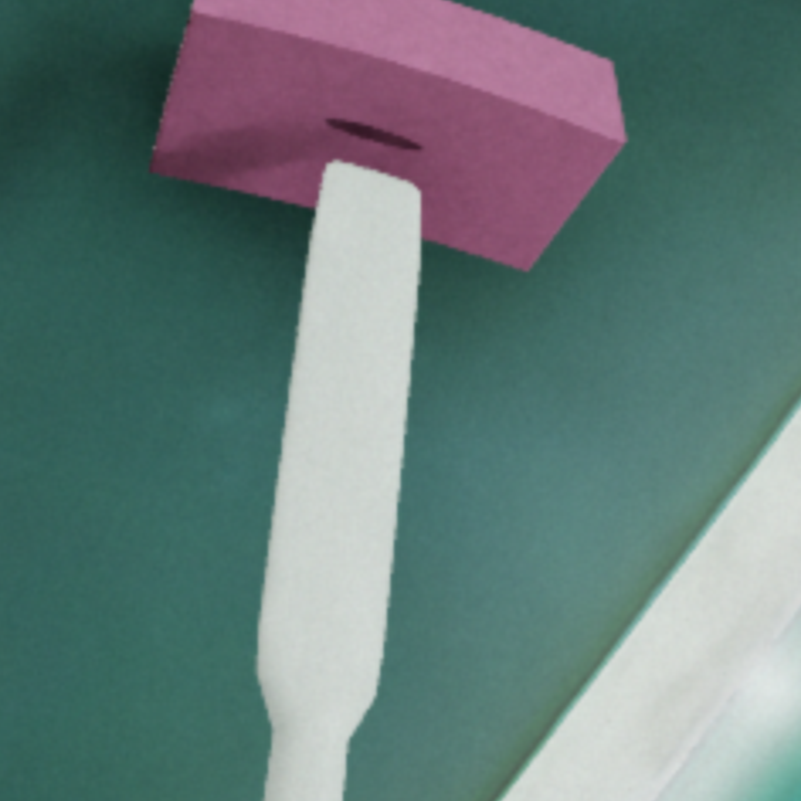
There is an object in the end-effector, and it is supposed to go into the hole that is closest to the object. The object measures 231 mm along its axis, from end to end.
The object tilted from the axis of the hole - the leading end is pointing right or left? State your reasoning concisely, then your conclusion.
Leading end at (374, 172)
50 mm back along its center line: (350, 397)
If it were straight, that would be at (360, 391)
The difference has a component of 10.0 px left
At about 7.0 px/mm, that's 10.0 / 7.0 = 1.4 mm
Its rear end leans asin(1.4 / 50) = 2° that way, so its leading end points right
So: right

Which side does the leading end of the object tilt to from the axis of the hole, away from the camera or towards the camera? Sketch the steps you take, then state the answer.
Leading end at (374, 172)
50 mm back along its center line: (350, 397)
If it were straight, that would be at (360, 391)
The difference has a component of 6.2 px away from the camera
At about 4.1 px/mm, that's 6.2 / 4.1 = 1.5 mm
Its rear end leans asin(1.5 / 50) = 2° that way, so its leading end points towards the camera
So: towards

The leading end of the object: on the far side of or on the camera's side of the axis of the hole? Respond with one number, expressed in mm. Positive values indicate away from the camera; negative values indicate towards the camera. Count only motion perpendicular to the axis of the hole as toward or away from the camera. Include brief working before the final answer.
Leading end at (374, 172), hole at (374, 134)
Gap along the axis ≈ 15.9 mm
Pushed straight in, it lands at (377, 118)
Its miss has a component of 15.7 px towards the camera
Scale that way ≈ 4.07 px/mm
Offset = 15.7 / 4.07 = 3.9 mm
So: -3.9

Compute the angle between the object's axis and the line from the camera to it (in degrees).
42 deg
